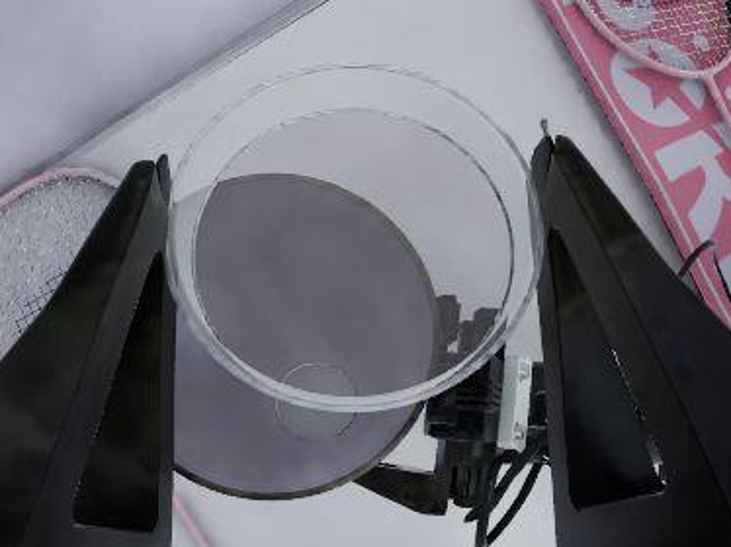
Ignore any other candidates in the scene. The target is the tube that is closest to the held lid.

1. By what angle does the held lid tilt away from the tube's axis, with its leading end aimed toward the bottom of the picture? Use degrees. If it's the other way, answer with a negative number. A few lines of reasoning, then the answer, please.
Leading end at [352, 245]
10 mm back along its center line: [352, 223]
If it were straight, that would be at [354, 229]
The difference has a component of 6.0 px toward the top of the picture
At about 5.48 px/mm, that's 6.0 / 5.48 = 1.1 mm
Its tail end leans asin(1.1 / 10) = 6° that way, so its leading end points toward the bottom of the picture
=> 6

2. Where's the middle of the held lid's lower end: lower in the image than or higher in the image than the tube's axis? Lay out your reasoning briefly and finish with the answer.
Leading end at [352, 245], tube at [267, 330]
Gap along the axis ≈ 4.7 mm
Pushed straight in, it lands at [352, 251]
Its miss has a component of 78.2 px toward the top of the picture
Scale that way ≈ 5.07 px/mm
Offset = 78.2 / 5.07 = 15.4 mm
=> Higher

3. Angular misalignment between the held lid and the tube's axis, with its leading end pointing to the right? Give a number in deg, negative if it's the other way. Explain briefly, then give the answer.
Leading end at [352, 245]
10 mm back along its center line: [352, 223]
If it were straight, that would be at [354, 229]
The difference has a component of 1.0 px to the left
At about 5.78 px/mm, that's 1.0 / 5.78 = 0.2 mm
Its tail end leans asin(0.2 / 10) = 1° that way, so its leading end points to the right
=> 1

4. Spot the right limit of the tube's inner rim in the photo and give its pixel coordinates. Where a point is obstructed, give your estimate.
[434, 326]

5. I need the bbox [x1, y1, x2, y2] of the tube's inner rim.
[110, 179, 433, 492]

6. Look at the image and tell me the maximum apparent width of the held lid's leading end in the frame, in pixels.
323 px

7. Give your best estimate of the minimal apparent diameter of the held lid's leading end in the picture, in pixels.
297 px

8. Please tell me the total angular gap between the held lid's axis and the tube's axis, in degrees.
6 degrees
